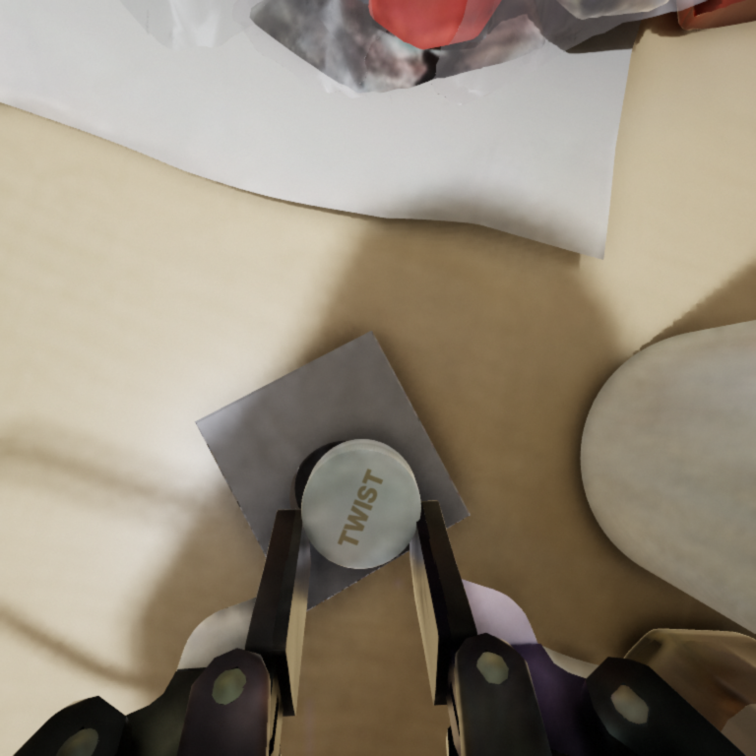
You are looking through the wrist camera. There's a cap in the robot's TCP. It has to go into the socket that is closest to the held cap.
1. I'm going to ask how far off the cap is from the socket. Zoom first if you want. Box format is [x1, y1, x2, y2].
[220, 420, 460, 660]
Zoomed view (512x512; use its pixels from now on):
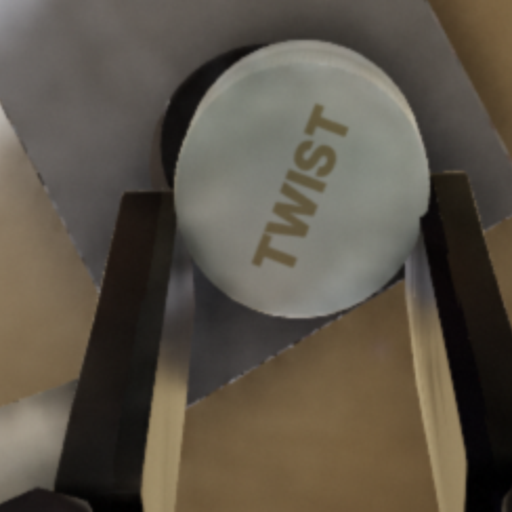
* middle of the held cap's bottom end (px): (303, 153)
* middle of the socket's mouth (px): (268, 159)

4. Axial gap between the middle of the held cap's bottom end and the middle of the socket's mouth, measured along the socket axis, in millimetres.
Can't tell exactly when looking along the axis: about 0 to 6 mm. A side view would settle it.
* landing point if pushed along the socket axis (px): (302, 149)
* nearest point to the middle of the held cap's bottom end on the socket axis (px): (268, 162)

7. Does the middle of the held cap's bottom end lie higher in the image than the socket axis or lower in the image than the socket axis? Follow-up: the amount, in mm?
higher, 1.3 mm

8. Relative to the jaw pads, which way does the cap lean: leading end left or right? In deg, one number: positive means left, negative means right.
-2

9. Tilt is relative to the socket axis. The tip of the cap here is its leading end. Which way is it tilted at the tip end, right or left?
right

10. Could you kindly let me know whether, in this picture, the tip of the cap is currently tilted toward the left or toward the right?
The tip is tilted toward the right.
